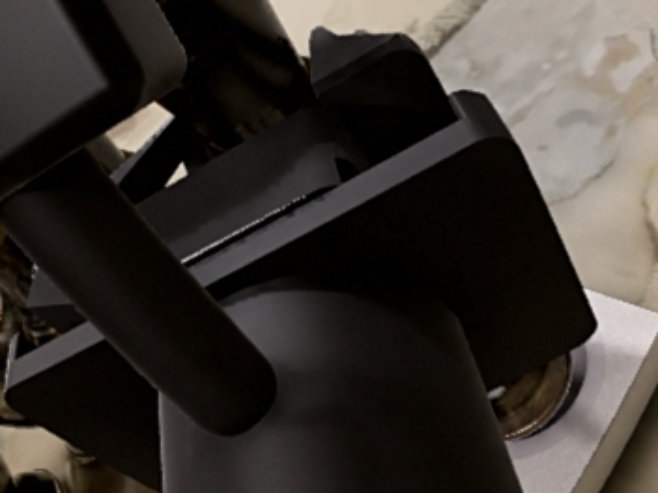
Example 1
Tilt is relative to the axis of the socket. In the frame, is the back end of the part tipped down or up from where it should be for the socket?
down

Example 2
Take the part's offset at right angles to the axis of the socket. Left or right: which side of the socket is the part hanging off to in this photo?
left

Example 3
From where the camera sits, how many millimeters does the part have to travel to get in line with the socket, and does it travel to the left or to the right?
5.0 mm, to the right

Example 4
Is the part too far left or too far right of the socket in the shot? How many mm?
Left, 5.0 mm

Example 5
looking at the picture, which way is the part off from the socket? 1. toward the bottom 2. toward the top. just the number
1

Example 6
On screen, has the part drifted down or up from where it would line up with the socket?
Down
